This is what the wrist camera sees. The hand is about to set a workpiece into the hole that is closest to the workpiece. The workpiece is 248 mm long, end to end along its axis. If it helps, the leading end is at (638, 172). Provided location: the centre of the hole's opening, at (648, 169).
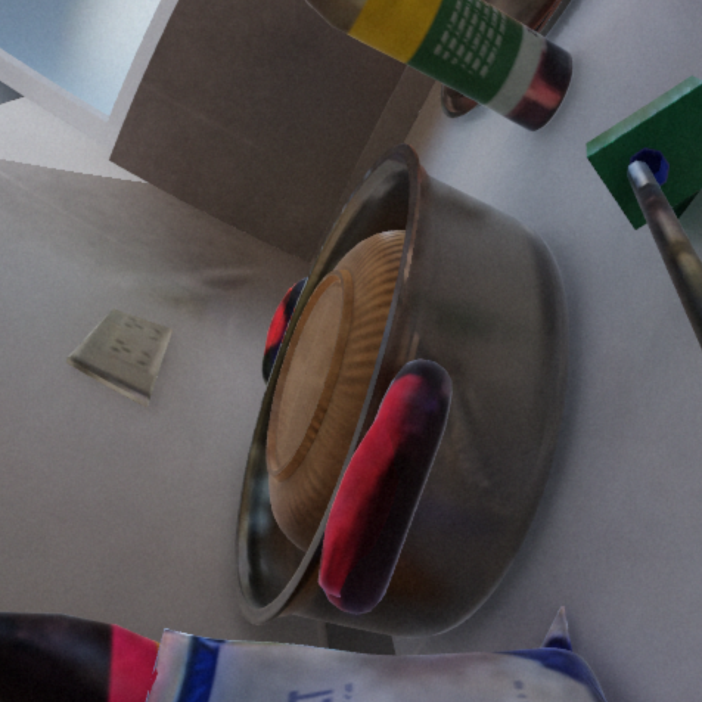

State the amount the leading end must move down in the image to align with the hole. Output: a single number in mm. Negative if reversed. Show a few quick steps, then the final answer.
Leading end at (638, 172), hole at (648, 169)
Gap along the axis ≈ 6.6 mm
Pushed straight in, it lands at (637, 168)
Its miss has a component of 1.1 px up in the image
Scale that way ≈ 3.0 px/mm
Offset = 1.1 / 3.0 = 0.4 mm
Final answer: 0.4

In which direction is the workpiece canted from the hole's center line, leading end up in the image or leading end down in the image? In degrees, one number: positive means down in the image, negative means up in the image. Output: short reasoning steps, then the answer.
Leading end at (638, 172)
50 mm back along its center line: (661, 219)
If it were straight, that would be at (655, 215)
The difference has a component of 3.8 px down in the image
At about 3.91 px/mm, that's 3.8 / 3.91 = 1.0 mm
Its rear end leans asin(1.0 / 50) = 1° that way, so its leading end points up in the image
Final answer: -1

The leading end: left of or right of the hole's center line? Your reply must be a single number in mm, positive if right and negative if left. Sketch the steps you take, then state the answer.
Leading end at (638, 172), hole at (648, 169)
Gap along the axis ≈ 6.6 mm
Pushed straight in, it lands at (637, 168)
Its miss has a component of 11.8 px left
Scale that way ≈ 3.06 px/mm
Offset = 11.8 / 3.06 = 3.9 mm
Final answer: -3.9
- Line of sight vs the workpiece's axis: 15°
